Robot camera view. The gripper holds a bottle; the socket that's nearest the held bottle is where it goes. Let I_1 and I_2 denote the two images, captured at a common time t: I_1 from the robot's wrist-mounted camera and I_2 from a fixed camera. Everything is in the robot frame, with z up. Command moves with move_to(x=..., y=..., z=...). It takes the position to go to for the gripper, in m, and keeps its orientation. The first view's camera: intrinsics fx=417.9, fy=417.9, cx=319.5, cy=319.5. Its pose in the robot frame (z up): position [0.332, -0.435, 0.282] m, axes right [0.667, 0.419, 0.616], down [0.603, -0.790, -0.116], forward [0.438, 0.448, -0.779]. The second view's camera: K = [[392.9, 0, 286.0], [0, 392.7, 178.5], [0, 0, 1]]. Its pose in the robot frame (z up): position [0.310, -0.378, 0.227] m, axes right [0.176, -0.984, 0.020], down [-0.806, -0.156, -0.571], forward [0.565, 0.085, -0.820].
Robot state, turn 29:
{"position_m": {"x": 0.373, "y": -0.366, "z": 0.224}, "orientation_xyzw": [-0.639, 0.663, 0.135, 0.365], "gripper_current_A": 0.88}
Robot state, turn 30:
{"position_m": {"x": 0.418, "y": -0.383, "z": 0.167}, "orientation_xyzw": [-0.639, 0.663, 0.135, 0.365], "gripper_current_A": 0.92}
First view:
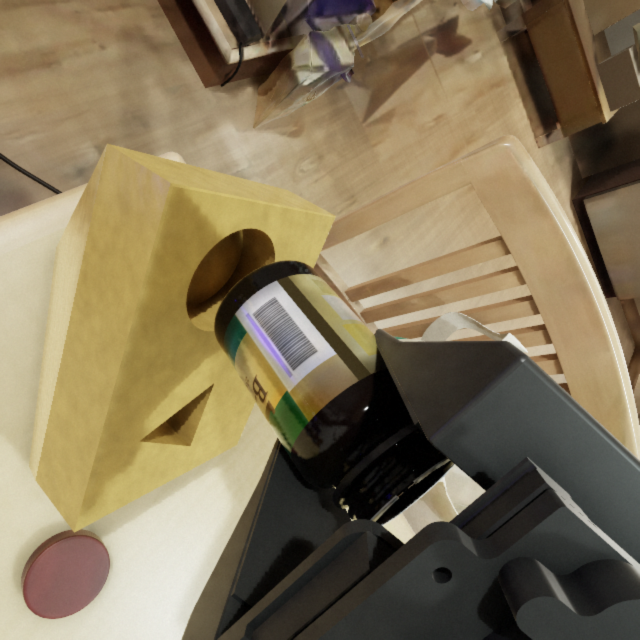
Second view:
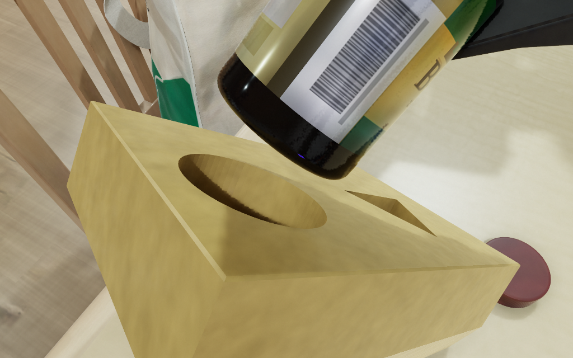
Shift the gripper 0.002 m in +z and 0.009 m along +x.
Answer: move_to(x=0.427, y=-0.383, z=0.169)
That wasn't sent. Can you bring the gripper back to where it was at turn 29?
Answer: move_to(x=0.373, y=-0.366, z=0.224)
